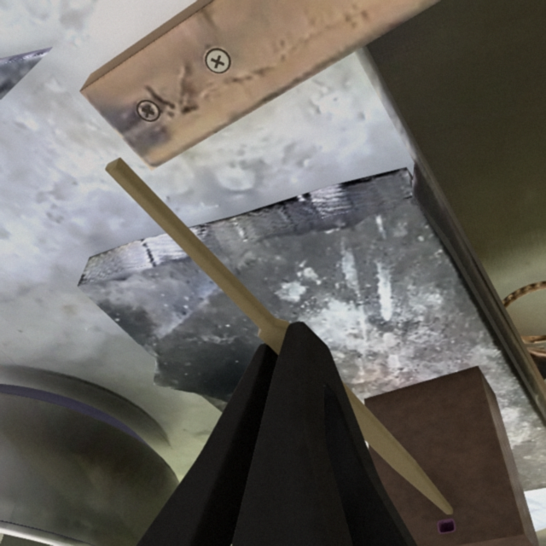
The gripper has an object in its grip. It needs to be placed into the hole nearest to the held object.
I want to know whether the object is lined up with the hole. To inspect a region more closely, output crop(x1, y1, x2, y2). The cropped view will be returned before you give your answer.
crop(410, 446, 510, 546)
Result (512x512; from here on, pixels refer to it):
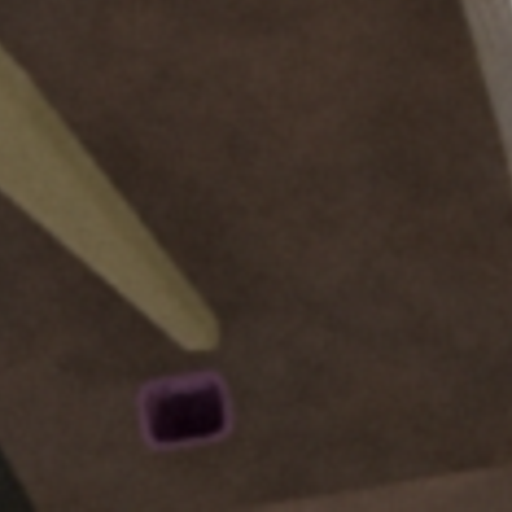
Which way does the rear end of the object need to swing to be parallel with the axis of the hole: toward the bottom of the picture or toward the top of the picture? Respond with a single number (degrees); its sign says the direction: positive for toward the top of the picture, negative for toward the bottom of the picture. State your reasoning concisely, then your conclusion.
Leading end at (200, 332)
30 mm back along its center line: (41, 168)
If it were straight, that would be at (38, 159)
The difference has a component of 10.0 px toward the bottom of the picture
At about 15.37 px/mm, that's 10.0 / 15.37 = 0.7 mm
Its rear end leans asin(0.7 / 30) = 1° that way, so its leading end points toward the top of the picture
Final answer: 1
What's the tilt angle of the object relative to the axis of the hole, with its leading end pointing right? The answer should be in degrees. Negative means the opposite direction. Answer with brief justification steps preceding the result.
Leading end at (200, 332)
30 mm back along its center line: (41, 168)
If it were straight, that would be at (38, 159)
The difference has a component of 1.6 px right
At about 15.39 px/mm, that's 1.6 / 15.39 = 0.1 mm
Its rear end leans asin(0.1 / 30) = 0° that way
Final answer: 0
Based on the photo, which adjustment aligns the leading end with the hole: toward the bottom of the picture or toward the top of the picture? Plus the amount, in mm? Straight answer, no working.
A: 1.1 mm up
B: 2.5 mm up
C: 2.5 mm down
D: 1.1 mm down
C
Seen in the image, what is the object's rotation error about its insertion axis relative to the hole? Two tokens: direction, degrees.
clockwise 7
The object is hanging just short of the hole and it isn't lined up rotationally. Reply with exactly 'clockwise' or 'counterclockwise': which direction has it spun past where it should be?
clockwise
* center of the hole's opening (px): (184, 410)
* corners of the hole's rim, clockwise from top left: (141, 388), (217, 374), (228, 432), (151, 446)
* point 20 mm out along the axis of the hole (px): (80, 304)
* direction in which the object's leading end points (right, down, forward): [0.53, 0.60, 0.60]
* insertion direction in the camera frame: [0.53, 0.62, 0.58]
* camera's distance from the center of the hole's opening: 22.9 cm
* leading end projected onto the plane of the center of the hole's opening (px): (229, 362)
